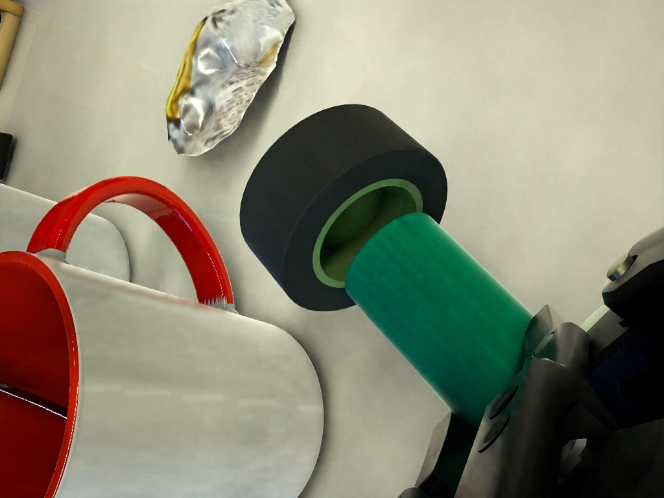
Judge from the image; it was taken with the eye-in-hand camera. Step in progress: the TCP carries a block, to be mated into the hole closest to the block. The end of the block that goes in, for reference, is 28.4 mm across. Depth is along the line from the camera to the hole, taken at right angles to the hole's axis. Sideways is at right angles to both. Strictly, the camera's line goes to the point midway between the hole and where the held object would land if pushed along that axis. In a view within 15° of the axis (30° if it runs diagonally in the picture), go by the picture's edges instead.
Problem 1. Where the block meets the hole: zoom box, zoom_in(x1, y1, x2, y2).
zoom_in(170, 100, 520, 450)
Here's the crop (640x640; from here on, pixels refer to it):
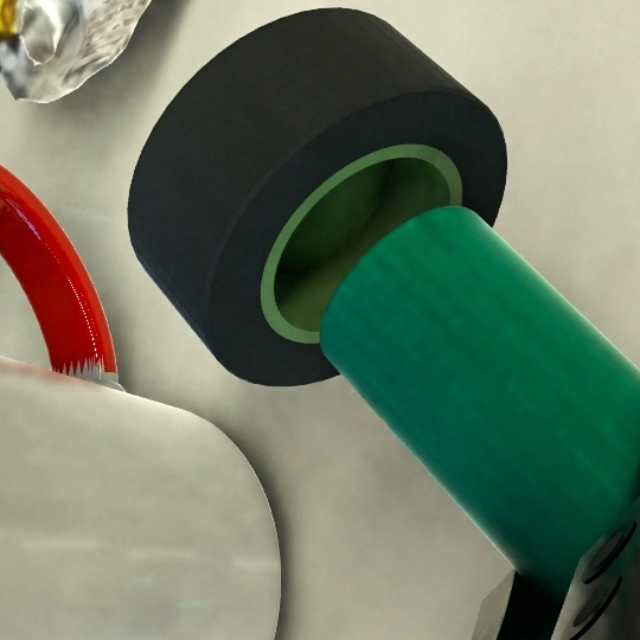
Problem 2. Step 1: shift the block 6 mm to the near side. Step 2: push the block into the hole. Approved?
Not yet. Swing the block's tail end 7.2° to the near side, pivoting on its leading end. Then make that move, and slide it straight in.
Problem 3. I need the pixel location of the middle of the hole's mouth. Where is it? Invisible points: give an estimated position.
(364, 247)
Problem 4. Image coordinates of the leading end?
(398, 283)
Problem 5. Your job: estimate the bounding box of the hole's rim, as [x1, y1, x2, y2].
[274, 157, 450, 331]
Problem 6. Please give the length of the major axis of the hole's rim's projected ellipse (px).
215
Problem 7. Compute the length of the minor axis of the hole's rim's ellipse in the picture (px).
123
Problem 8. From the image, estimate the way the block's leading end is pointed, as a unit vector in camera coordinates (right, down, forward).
[-0.59, -0.65, 0.49]
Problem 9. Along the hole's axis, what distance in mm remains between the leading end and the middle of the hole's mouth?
4 mm
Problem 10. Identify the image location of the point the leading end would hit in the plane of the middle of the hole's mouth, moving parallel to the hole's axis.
(381, 266)
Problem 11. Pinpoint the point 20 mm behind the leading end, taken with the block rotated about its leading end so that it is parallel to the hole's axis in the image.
(490, 376)
